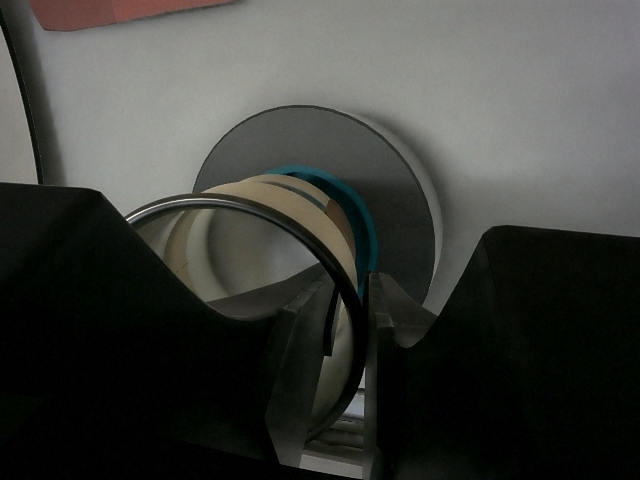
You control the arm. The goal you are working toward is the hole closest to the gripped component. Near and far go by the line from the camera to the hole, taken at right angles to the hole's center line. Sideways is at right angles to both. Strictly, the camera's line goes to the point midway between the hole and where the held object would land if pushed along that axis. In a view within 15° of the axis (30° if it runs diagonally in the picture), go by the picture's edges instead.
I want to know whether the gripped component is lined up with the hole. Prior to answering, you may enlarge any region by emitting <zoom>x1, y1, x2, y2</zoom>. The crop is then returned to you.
<zoom>140, 110, 410, 380</zoom>
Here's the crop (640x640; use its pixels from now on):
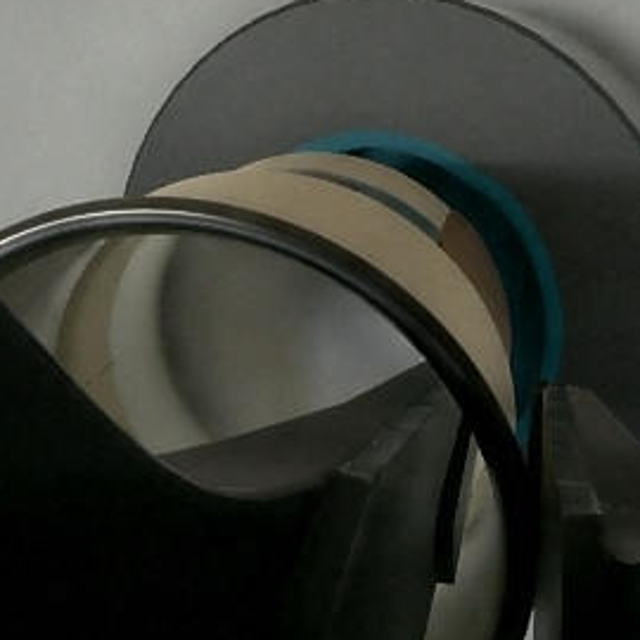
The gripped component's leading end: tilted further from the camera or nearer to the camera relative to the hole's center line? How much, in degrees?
11 degrees further
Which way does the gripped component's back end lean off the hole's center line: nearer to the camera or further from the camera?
Nearer
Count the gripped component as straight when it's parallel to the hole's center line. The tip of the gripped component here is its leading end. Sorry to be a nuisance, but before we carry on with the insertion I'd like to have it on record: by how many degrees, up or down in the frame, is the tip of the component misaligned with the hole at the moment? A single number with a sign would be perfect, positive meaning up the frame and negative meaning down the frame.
+11°
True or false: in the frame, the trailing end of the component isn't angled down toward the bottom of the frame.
False
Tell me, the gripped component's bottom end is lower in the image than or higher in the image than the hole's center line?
Higher
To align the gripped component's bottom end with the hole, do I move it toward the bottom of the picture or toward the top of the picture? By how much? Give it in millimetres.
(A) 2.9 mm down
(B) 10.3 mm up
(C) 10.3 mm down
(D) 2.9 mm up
A
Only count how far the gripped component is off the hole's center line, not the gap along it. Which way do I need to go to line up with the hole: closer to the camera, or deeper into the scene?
Closer to the camera.
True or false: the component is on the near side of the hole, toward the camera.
False
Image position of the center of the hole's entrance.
(373, 319)
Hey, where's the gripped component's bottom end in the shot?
(327, 326)
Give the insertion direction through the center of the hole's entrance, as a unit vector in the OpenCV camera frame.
[0.36, -0.21, 0.91]
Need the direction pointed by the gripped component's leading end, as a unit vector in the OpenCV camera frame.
[0.11, -0.29, 0.95]
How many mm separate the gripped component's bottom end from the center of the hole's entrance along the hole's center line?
13.0 mm
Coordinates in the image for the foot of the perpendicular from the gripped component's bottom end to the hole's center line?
(344, 334)
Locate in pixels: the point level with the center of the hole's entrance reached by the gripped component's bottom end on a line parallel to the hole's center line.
(356, 311)
